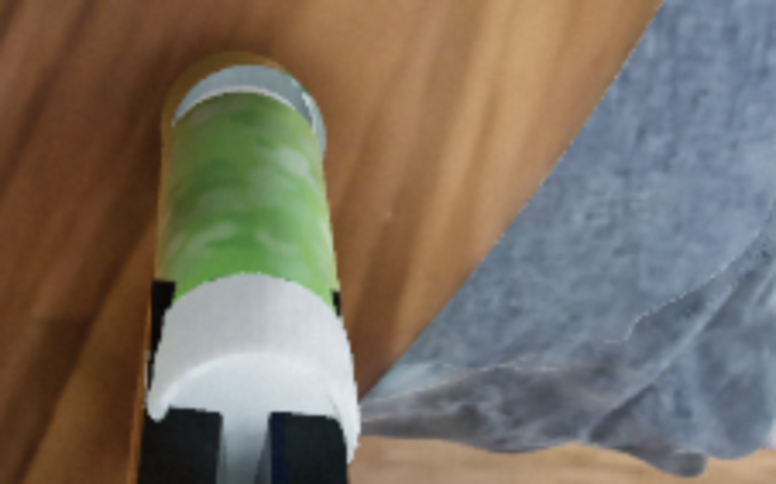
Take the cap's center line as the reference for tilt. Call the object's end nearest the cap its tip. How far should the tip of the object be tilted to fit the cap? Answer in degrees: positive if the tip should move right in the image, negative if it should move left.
-6°
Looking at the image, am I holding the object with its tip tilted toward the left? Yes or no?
No
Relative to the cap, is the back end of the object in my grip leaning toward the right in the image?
No
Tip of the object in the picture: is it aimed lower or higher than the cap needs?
higher
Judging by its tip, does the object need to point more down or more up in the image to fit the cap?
down
